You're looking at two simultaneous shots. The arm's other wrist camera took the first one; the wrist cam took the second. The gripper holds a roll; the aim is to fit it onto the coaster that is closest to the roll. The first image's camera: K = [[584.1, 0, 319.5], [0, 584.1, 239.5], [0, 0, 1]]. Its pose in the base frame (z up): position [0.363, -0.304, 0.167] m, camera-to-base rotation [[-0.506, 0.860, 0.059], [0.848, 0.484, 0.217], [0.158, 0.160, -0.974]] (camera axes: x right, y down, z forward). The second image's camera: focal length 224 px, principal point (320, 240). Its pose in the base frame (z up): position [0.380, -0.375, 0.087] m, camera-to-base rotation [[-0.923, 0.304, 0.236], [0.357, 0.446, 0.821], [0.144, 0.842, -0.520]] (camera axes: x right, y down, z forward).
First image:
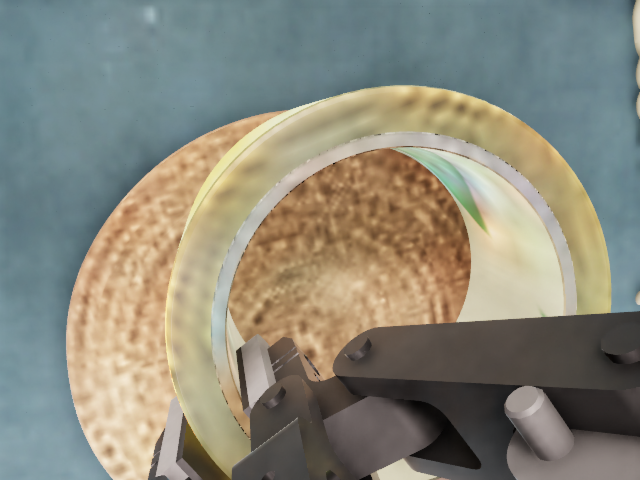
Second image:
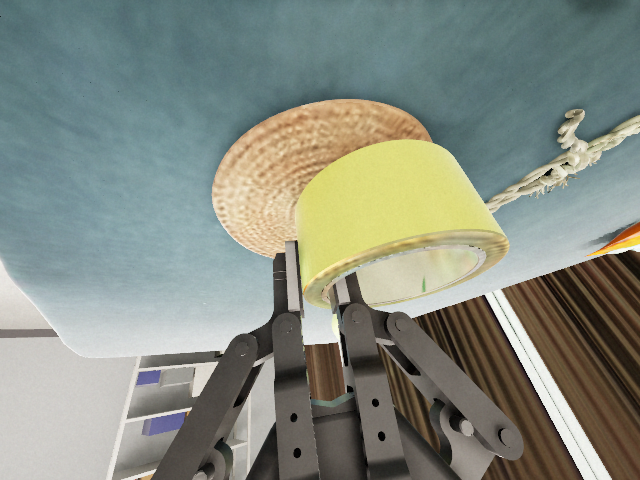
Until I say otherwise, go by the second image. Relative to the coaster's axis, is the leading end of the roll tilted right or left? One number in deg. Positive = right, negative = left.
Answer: 0
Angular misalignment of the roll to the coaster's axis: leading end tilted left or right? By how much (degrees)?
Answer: 0°
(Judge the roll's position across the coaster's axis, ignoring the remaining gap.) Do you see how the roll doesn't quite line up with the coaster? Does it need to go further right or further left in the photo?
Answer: It needs to go further left.
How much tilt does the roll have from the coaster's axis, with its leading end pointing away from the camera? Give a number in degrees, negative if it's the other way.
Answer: -1
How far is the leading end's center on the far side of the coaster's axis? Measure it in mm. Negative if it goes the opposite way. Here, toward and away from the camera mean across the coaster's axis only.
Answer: -10.8
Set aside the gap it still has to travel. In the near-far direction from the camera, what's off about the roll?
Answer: It's too near the camera.
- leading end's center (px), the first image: (351, 271)
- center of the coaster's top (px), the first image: (316, 351)
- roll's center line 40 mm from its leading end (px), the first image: (390, 312)
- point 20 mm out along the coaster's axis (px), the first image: (326, 375)
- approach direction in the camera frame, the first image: [-0.16, -0.16, 0.97]
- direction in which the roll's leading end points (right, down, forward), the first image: [-0.17, -0.18, 0.97]
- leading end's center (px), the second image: (373, 209)
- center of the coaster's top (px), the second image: (329, 213)
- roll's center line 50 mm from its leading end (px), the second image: (397, 284)
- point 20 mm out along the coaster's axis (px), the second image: (334, 236)
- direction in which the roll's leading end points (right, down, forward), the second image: [-0.14, -0.86, 0.50]
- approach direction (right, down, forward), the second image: [-0.14, -0.84, 0.52]
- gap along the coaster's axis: 14.5 mm
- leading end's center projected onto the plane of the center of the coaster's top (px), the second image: (367, 192)
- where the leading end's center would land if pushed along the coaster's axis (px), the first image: (342, 262)
